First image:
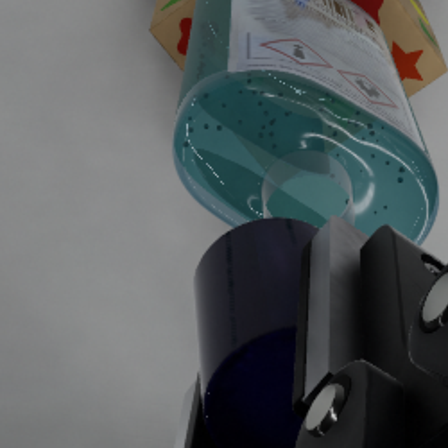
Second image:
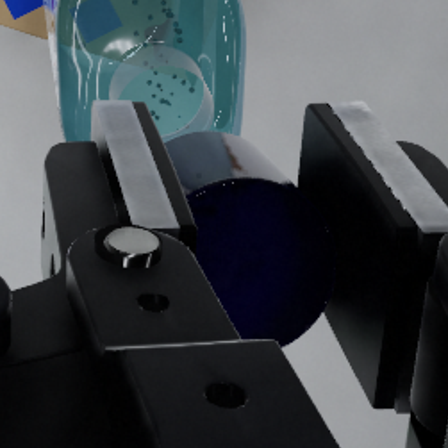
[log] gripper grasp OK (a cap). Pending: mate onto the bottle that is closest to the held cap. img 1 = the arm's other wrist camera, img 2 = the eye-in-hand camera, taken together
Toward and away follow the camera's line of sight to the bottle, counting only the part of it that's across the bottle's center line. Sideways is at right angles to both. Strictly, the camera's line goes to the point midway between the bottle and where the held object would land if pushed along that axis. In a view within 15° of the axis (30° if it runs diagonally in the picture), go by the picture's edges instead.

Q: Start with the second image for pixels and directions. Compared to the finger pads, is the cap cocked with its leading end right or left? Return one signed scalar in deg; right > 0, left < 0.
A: +2
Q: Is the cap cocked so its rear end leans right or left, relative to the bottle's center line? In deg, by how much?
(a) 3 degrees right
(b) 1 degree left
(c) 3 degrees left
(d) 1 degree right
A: a
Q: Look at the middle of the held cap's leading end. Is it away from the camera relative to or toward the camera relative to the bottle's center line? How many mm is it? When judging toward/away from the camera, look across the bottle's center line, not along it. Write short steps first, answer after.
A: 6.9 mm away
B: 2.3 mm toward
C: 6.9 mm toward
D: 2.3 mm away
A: The second image: leading end at [204, 208], bottle at [159, 92]
The first image: leading end at [270, 282], bottle at [305, 192]
Let g be the gap along the axis, d the offset away from the second image's camera, and s the offset to the right in the second image
s ≈ 0.3 mm
In the second image it looks 17.4 mm out along the axis: 0.34 g + 0.94 d = 17.4
In the first image it looks 12.3 mm out along the axis: 0.44 g - 0.31 d + 0.84 s = 12.3
Solving: g = 32.2 mm, d = 6.9 mm
Final answer: A
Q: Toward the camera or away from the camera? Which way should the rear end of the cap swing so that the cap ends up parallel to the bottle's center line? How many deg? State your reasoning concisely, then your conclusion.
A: If it were straight, the cap would be seen about 26° from end-on
It's seen about 19° from end-on
Its rear end leans 26 - 19 = 7° toward the camera, so its leading end points away from the camera
Final answer: Away, 7 degrees
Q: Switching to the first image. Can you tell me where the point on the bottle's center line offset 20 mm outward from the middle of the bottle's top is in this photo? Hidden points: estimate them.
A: [311, 248]
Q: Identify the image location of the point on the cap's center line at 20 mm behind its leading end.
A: [289, 372]
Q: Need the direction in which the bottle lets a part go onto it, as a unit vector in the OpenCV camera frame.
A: [-0.07, -0.35, 0.94]
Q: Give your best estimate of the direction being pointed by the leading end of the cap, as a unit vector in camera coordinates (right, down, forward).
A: [-0.16, -0.42, 0.89]
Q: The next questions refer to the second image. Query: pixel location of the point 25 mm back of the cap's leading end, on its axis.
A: [239, 268]
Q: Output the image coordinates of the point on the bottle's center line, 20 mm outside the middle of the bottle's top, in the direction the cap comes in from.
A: [175, 136]
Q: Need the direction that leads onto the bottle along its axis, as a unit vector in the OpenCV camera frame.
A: [0.04, -0.39, 0.92]
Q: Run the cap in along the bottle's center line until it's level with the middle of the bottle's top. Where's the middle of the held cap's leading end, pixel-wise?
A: [174, 127]
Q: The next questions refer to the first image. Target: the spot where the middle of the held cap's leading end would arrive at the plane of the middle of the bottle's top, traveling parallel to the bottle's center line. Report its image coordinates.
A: [267, 186]
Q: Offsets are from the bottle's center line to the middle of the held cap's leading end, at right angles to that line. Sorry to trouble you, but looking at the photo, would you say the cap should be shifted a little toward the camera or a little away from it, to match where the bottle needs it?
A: away
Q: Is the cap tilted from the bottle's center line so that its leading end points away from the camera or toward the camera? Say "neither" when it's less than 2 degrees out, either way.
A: Toward
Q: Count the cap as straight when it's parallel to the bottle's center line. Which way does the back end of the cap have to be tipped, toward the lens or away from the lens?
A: Toward the lens
